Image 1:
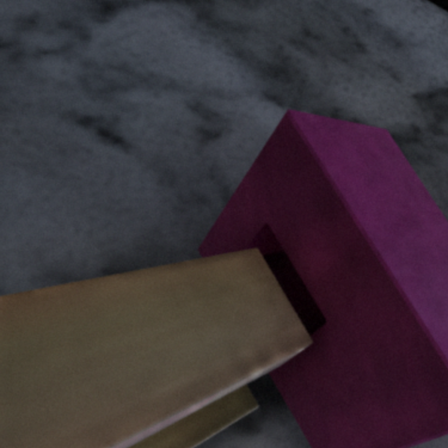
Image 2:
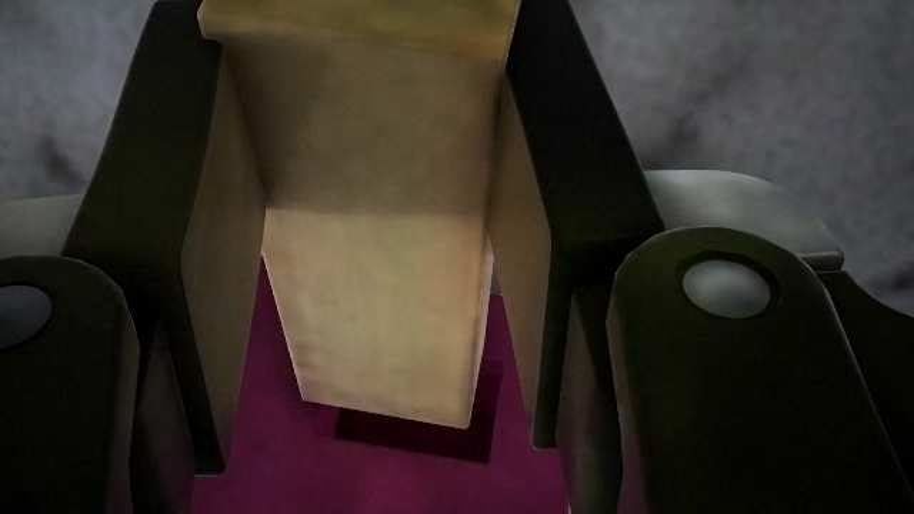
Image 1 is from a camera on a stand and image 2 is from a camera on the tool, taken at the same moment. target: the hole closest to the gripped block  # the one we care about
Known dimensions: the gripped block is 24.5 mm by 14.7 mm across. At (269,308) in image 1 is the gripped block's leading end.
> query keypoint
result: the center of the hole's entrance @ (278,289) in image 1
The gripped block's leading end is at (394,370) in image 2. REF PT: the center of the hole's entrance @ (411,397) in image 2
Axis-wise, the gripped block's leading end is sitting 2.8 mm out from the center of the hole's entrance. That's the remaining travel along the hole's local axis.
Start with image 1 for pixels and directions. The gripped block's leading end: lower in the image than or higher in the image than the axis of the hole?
lower
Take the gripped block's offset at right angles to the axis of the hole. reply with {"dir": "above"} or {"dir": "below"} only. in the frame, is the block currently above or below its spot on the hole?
{"dir": "below"}
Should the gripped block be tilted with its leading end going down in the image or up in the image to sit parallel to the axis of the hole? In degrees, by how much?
down, 1°
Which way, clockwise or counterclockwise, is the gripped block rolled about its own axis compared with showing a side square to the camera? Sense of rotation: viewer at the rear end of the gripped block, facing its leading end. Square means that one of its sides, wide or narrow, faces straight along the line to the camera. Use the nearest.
counterclockwise
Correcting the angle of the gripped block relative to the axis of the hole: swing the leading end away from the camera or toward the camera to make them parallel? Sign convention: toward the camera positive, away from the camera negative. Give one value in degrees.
0
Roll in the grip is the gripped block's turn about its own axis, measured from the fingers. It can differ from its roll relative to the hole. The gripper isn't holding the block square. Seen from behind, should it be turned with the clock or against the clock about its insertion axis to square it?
It should be turned against the clock.
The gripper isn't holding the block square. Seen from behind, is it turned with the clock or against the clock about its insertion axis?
It's turned with the clock.
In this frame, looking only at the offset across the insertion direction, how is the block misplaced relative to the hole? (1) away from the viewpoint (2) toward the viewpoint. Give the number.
1
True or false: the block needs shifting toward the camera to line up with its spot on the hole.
True
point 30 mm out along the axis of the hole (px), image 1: (140,331)
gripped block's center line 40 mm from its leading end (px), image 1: (51,387)
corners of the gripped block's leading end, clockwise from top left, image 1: (258,246), (314,341), (280,365), (230,278)
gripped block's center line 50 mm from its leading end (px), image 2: (380,158)
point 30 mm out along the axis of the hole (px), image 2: (411,296)
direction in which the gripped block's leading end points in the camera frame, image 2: [-0.03, 0.54, 0.84]
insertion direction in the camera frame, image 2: [-0.04, 0.54, 0.84]
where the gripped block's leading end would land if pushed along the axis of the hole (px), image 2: (395,378)
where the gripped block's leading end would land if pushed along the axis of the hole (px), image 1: (279,305)
